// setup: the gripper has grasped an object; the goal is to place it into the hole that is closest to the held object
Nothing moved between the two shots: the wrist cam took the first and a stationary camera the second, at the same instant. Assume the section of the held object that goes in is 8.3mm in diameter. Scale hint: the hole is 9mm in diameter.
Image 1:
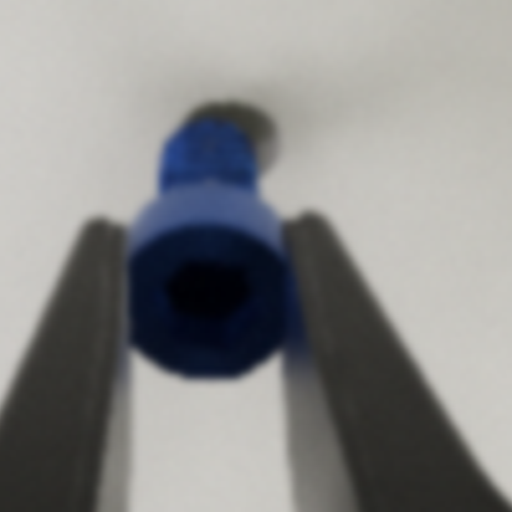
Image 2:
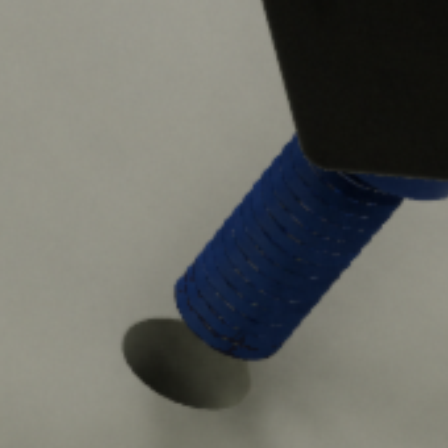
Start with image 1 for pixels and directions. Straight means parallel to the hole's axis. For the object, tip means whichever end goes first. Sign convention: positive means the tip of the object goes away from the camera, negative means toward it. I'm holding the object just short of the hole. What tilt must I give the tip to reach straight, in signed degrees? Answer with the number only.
-12
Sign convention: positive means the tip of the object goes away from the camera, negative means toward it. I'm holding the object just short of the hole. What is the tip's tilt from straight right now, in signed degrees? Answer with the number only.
12
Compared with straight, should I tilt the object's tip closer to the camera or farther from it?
Closer to the camera.
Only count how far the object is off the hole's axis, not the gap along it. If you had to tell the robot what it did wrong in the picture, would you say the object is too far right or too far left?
I'd say it's too far left.
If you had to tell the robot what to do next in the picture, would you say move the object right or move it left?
I'd say move it right.
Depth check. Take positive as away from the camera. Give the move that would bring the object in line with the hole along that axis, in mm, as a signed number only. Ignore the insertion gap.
+0.7
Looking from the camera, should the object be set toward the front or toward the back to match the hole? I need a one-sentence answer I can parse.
It should be set toward the back.
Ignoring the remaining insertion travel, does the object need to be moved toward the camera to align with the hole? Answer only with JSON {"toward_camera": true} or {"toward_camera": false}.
{"toward_camera": false}
